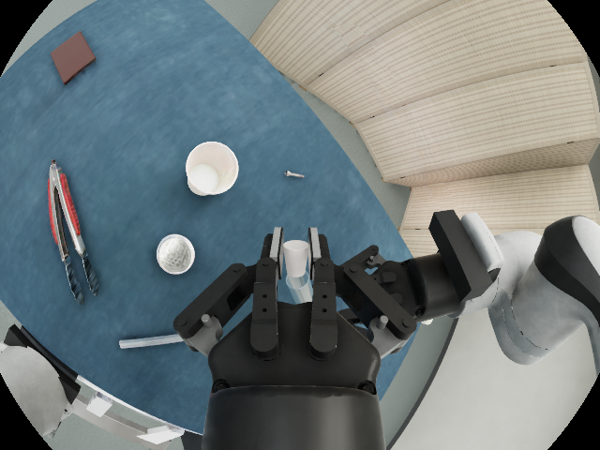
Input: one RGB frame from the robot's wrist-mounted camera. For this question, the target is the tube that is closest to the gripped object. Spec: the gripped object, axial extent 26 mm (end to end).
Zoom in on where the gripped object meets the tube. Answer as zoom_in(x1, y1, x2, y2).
zoom_in(250, 200, 350, 300)
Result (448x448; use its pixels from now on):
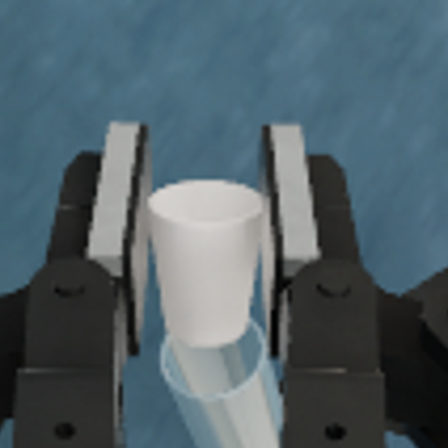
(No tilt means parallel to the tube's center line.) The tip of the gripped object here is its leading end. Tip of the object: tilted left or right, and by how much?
Left by 17.0°
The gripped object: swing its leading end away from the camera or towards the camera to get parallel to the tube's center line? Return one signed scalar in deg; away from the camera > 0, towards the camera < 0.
26.3
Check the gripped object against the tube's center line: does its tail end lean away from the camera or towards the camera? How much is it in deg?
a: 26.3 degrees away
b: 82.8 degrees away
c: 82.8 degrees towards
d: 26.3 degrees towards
a
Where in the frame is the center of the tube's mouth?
(212, 351)
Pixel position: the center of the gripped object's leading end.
(205, 328)
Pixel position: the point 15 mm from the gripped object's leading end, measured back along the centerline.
(206, 256)
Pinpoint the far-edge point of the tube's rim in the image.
(198, 313)
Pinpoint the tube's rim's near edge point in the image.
(226, 390)
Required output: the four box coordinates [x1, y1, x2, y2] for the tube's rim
[164, 310, 259, 393]
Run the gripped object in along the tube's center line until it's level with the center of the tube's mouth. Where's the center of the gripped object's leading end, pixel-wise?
(214, 351)
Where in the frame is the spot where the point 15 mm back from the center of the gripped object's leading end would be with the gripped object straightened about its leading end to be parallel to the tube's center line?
(190, 284)
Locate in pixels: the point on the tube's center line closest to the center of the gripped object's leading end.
(203, 328)
